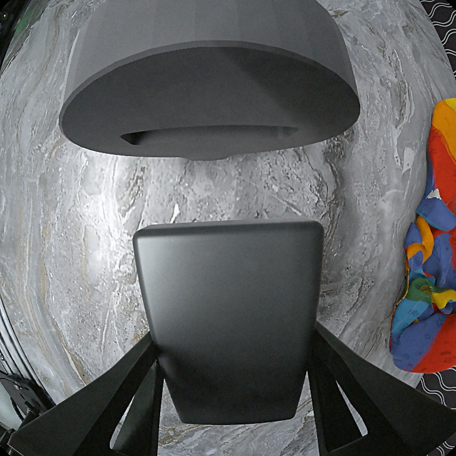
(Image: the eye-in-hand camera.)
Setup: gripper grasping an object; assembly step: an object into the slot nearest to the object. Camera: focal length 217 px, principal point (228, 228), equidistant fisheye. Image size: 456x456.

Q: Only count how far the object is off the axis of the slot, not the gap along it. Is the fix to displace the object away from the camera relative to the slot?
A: Yes

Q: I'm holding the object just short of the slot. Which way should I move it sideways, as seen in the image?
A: Left.
